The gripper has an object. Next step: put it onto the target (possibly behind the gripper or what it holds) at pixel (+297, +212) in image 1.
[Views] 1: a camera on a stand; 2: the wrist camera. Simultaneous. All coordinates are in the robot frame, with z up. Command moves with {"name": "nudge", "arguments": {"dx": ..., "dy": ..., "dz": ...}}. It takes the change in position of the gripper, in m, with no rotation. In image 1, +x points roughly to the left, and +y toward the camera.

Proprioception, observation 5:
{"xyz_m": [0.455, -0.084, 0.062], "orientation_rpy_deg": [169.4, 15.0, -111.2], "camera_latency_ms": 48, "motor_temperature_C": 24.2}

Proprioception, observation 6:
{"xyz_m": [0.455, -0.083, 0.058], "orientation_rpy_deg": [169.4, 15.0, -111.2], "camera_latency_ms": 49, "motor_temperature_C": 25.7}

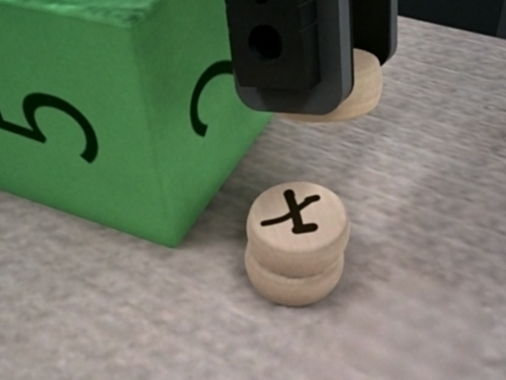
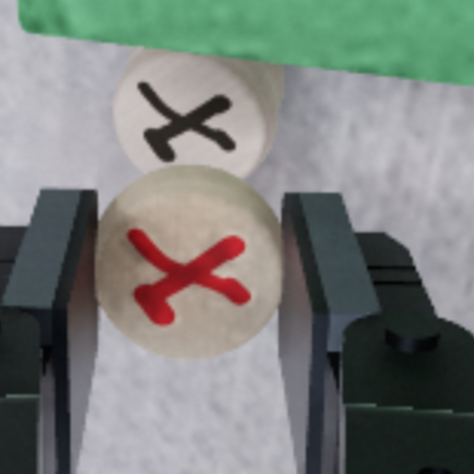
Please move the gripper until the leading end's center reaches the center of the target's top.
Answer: {"name": "nudge", "arguments": {"dx": 0.005, "dy": 0.006, "dz": -0.027}}
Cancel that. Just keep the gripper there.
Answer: {"name": "nudge", "arguments": {"dx": 0.000, "dy": 0.000, "dz": 0.000}}
